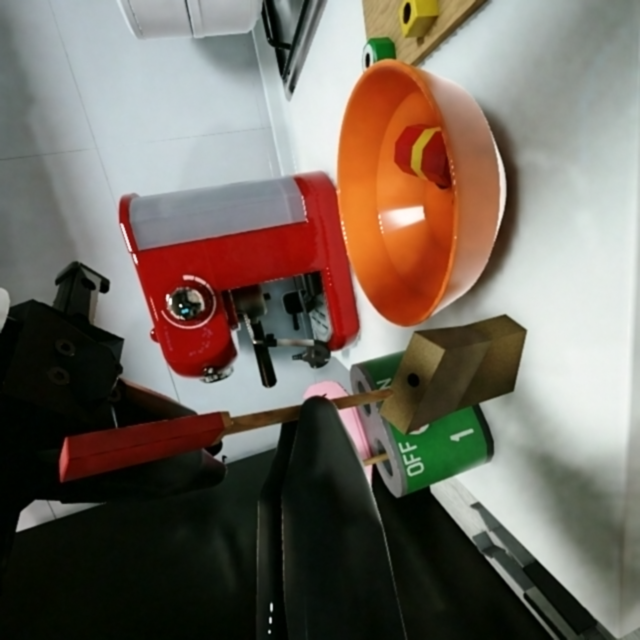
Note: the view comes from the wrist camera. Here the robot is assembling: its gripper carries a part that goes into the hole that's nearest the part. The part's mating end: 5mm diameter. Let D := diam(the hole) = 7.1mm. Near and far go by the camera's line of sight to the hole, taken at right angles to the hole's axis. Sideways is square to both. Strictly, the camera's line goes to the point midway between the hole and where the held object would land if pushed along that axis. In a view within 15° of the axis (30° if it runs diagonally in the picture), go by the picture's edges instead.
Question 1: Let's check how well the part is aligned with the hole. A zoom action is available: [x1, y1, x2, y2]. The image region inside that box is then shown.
[330, 340, 430, 440]
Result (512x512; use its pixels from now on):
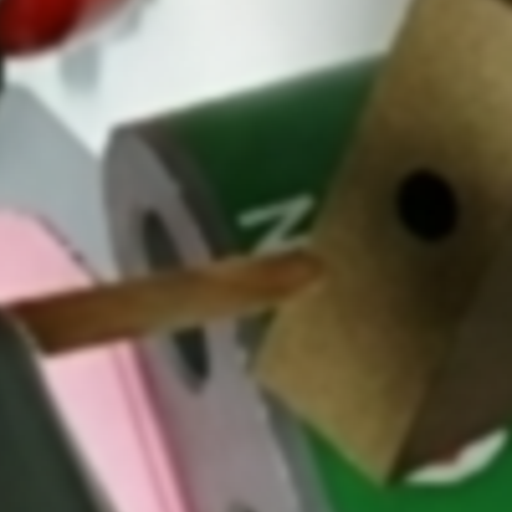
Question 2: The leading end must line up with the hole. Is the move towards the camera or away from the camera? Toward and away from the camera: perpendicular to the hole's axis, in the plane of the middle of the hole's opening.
towards
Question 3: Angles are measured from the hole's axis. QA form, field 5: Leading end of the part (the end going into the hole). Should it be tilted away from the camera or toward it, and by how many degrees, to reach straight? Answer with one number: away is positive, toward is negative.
-3°
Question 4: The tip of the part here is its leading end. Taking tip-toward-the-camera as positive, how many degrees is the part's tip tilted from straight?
-3 degrees
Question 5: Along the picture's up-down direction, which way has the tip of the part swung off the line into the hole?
Downward
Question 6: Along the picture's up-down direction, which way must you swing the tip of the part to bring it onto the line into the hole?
Upward
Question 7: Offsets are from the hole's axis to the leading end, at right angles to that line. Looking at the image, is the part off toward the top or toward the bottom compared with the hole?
It's off toward the bottom of the image.
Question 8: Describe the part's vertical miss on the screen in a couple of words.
Too far down
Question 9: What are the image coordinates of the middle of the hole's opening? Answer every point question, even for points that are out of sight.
[426, 205]
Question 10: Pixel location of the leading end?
[319, 270]
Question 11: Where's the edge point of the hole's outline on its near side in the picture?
[455, 196]
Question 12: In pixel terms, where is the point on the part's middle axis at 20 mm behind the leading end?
[187, 297]
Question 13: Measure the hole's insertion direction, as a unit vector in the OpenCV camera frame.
[0.75, -0.04, 0.66]
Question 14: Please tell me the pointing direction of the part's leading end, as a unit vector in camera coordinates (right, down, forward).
[0.72, 0.04, 0.69]
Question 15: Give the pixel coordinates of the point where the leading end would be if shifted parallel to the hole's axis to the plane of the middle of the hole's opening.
[420, 238]
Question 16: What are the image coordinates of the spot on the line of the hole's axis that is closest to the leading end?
[325, 235]
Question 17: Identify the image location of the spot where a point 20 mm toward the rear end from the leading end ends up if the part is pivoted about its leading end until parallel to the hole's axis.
[181, 313]
